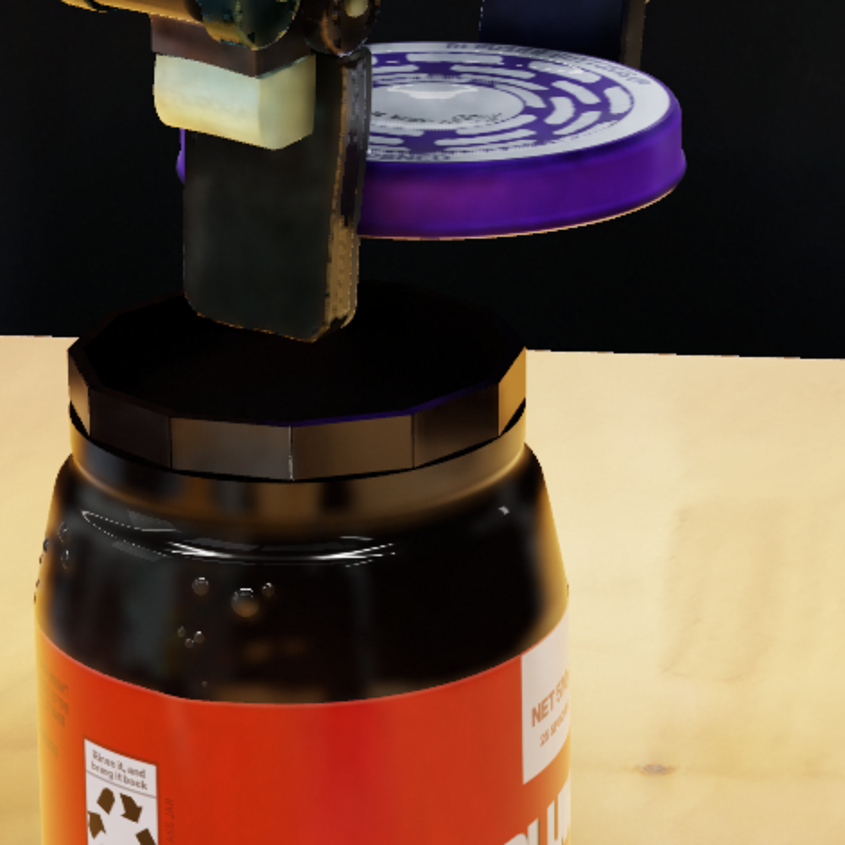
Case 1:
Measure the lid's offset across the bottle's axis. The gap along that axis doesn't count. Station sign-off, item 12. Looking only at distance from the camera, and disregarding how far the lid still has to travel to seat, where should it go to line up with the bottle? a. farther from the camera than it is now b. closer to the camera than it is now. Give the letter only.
b
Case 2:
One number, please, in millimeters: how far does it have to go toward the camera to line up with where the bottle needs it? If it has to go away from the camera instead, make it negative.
+8.9 mm
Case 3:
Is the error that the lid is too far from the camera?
Yes
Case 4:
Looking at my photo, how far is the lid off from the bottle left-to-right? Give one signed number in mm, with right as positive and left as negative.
+17.6 mm
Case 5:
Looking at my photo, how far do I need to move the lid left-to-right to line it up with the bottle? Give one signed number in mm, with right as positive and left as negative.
-17.6 mm
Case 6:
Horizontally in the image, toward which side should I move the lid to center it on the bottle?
The left.
